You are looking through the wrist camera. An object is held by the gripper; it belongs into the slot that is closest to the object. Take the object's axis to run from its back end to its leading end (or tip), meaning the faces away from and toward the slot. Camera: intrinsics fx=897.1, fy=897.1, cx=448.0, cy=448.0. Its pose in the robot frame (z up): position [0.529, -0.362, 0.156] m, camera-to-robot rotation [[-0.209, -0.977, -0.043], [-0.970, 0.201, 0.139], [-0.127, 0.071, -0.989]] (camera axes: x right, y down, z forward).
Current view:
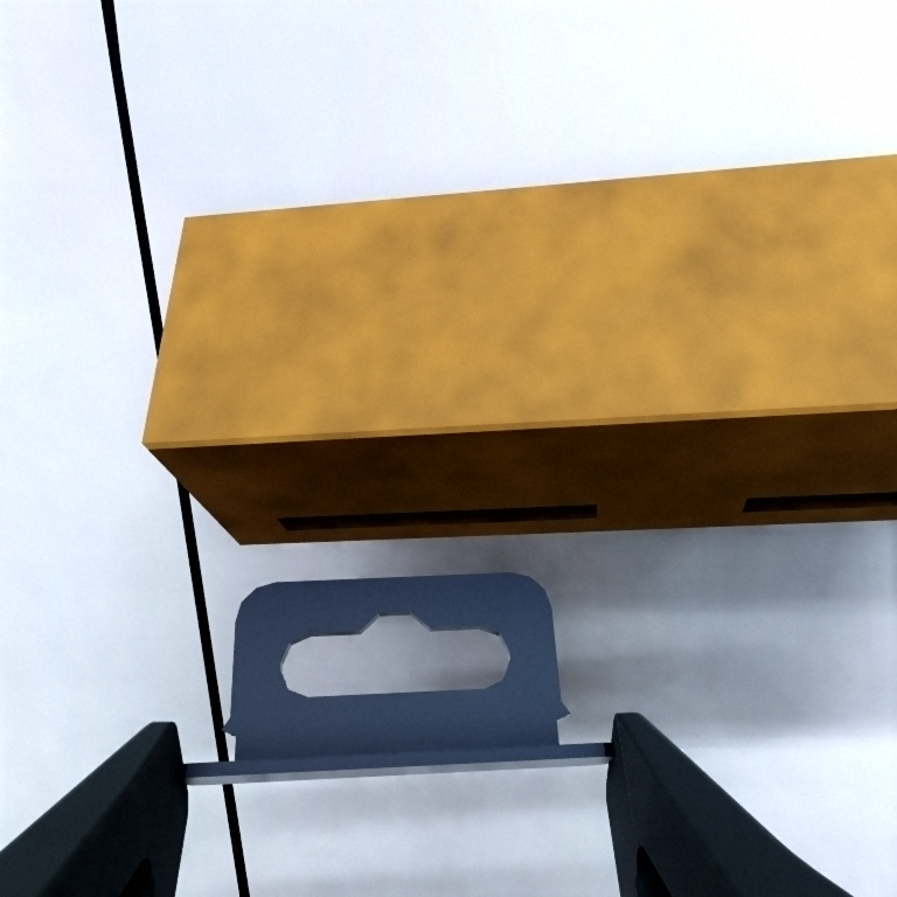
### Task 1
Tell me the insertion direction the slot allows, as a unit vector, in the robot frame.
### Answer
[0.85, -0.13, -0.51]
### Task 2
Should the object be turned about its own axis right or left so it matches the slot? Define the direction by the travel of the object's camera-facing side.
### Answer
Left
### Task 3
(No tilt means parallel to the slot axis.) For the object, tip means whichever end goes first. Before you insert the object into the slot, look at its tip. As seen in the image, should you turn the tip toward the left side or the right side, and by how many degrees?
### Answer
The right side, 4 degrees
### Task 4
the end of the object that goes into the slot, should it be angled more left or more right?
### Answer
right
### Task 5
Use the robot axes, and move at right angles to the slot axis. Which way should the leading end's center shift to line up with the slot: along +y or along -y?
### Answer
-y
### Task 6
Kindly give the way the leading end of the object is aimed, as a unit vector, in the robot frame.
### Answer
[0.87, -0.07, -0.49]
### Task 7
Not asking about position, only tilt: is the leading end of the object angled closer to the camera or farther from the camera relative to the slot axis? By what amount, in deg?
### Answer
Closer, 1°
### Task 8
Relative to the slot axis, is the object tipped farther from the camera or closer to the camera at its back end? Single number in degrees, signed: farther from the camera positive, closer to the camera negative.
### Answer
1
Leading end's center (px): (393, 579)
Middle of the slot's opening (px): (435, 518)
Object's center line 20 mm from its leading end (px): (397, 735)
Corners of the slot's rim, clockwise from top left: (276, 518), (596, 504), (596, 518), (286, 530)
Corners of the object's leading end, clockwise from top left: (250, 583), (535, 571), (533, 575), (252, 587)
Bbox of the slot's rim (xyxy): [276, 504, 596, 530]
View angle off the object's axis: 73°
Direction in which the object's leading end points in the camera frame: [-0.05, -0.90, 0.43]
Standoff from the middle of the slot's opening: 9.0 mm
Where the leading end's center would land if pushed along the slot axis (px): (396, 516)
